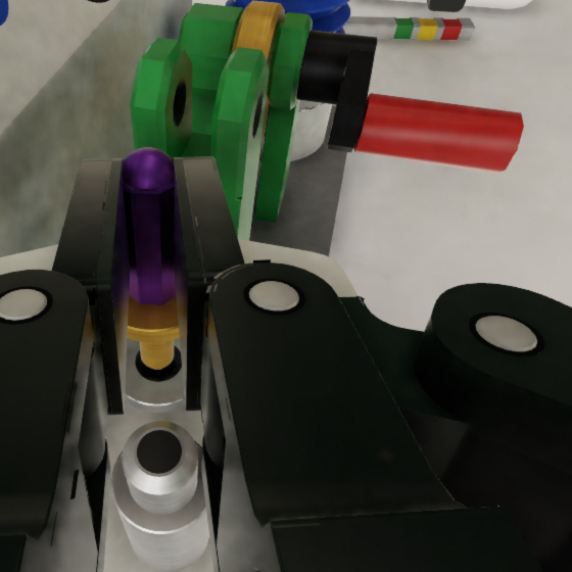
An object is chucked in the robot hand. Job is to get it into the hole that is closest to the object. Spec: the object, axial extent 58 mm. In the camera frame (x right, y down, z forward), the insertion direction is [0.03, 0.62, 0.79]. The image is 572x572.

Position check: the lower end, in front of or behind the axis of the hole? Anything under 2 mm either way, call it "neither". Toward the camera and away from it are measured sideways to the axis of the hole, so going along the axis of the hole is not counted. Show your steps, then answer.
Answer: Lower end at (157, 361), hole at (159, 360)
Gap along the axis ≈ 8.2 mm
Pushed straight in, it lands at (159, 378)
Its miss has a component of 17.9 px toward the viewer
Scale that way ≈ 3.3 px/mm
Offset = 17.9 / 3.3 = 5.4 mm
Final answer: In front

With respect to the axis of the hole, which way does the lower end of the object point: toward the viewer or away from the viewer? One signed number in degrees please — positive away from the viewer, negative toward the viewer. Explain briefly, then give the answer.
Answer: If it were straight, the object would be seen about 32° from end-on
It's seen about 34° from end-on
Its tail end leans 34 - 32 = 2° away from the viewer, so its lower end points toward the viewer
Final answer: -2
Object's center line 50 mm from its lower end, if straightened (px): (141, 203)
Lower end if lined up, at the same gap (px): (157, 343)
